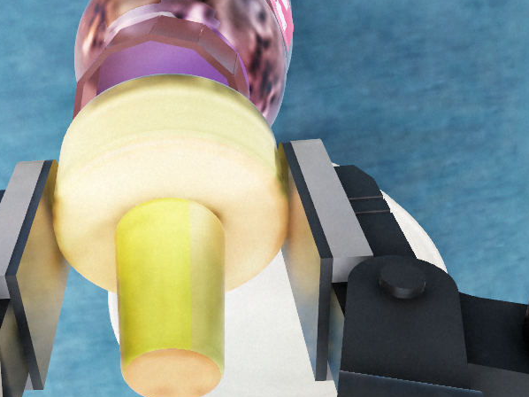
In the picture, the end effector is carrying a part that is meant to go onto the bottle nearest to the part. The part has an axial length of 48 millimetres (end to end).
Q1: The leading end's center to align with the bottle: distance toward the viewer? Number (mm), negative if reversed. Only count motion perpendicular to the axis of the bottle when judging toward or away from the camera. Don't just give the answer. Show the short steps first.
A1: Leading end at (167, 161), bottle at (156, 121)
Gap along the axis ≈ 8.3 mm
Pushed straight on, it lands at (172, 144)
Its miss has a component of 16.0 px away from the viewer
Scale that way ≈ 4.61 px/mm
Offset = 16.0 / 4.61 = 3.5 mm
=> 3.5
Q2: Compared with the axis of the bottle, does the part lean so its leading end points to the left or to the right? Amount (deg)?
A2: left, 13°
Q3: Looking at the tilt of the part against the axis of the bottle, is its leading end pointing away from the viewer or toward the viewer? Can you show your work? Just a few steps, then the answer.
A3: Leading end at (167, 161)
30 mm back along its center line: (170, 281)
If it were straight, that would be at (141, 240)
The difference has a component of 32.9 px away from the viewer
At about 5.34 px/mm, that's 32.9 / 5.34 = 6.2 mm
Its back end leans asin(6.2 / 30) = 12° that way, so its leading end points toward the viewer
=> toward
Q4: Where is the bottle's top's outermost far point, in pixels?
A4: (131, 193)
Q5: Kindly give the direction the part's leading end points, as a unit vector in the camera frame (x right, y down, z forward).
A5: [0.05, -0.68, 0.73]
